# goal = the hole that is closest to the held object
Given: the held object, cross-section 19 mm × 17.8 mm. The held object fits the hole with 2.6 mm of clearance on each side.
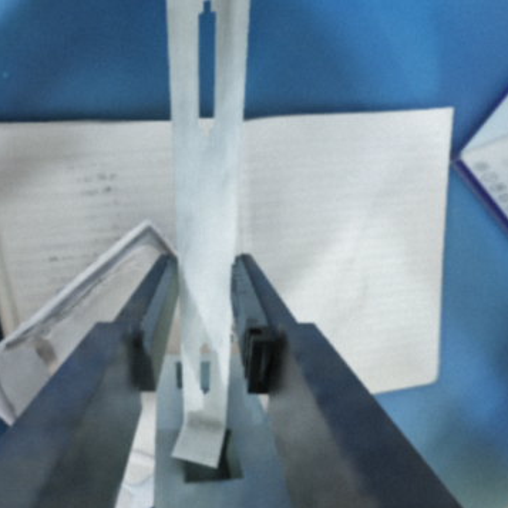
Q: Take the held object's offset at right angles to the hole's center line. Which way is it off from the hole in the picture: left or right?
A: Left
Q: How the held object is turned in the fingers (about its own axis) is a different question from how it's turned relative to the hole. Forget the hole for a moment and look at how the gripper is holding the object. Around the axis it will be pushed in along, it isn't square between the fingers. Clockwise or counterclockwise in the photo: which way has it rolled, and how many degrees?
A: clockwise, 14 degrees
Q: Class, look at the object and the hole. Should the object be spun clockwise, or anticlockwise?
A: anticlockwise
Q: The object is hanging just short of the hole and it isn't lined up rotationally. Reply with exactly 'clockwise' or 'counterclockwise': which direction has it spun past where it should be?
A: clockwise
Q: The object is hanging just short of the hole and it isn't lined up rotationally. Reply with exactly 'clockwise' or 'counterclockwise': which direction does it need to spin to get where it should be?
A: counterclockwise
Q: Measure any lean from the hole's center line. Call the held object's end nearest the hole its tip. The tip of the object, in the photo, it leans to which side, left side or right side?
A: right
